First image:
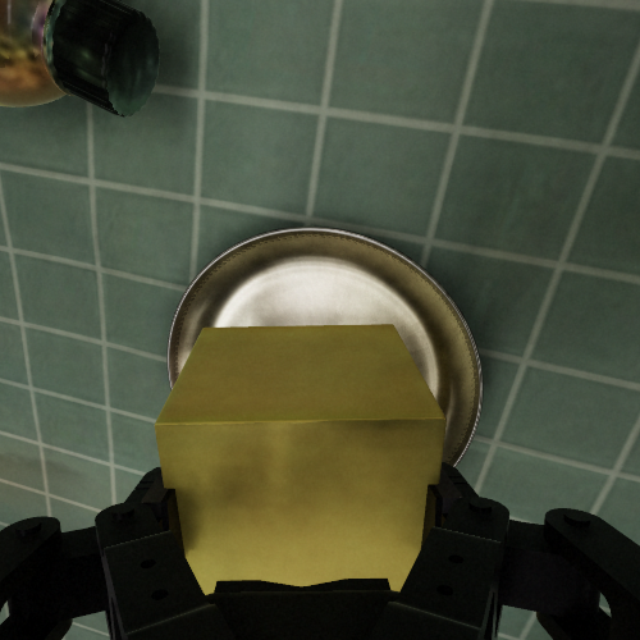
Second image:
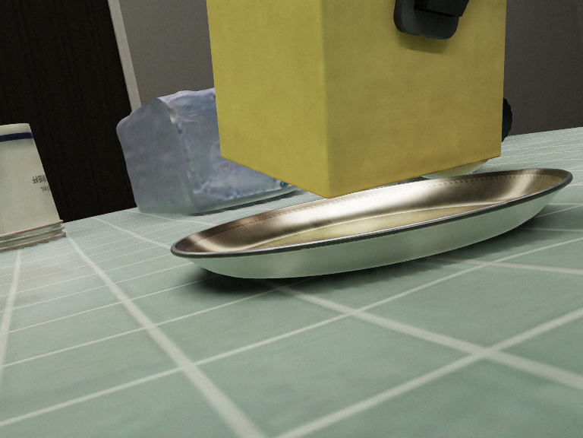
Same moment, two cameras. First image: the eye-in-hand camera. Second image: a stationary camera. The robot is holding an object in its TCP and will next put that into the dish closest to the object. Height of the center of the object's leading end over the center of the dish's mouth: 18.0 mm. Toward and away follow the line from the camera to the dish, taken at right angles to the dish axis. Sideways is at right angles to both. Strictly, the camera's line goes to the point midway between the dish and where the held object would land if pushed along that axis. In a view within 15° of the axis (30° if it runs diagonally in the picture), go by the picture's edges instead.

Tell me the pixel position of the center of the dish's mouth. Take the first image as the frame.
x=311, y=390
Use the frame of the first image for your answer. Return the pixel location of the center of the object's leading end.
x=298, y=408
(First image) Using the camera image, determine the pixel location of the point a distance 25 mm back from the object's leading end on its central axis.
x=299, y=443
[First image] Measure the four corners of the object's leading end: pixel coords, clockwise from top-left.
x=201, y=325, x=394, y=323, x=382, y=480, x=217, y=482
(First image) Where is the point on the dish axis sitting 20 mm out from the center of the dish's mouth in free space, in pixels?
x=300, y=413
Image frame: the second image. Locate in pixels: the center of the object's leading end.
x=354, y=157
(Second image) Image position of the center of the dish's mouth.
x=363, y=207
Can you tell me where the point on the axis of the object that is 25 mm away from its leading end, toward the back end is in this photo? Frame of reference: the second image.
x=351, y=86
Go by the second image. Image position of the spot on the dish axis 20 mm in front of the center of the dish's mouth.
x=353, y=152
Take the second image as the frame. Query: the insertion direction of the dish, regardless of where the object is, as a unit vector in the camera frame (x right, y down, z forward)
[0.19, 0.98, 0.11]
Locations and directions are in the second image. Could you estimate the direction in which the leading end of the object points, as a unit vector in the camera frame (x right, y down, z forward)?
[0.06, 0.94, 0.32]
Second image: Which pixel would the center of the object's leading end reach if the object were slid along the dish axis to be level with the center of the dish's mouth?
x=363, y=207
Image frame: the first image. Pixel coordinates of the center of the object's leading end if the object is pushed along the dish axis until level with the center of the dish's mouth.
x=308, y=388
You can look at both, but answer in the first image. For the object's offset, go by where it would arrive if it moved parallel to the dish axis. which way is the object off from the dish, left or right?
left
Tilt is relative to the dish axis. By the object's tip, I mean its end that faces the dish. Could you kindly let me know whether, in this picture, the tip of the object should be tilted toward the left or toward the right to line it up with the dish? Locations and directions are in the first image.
The tip should be tilted toward the right.
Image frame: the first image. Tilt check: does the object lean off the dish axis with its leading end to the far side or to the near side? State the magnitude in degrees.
6° to the far side
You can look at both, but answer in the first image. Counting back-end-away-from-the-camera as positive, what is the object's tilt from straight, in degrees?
-6 degrees
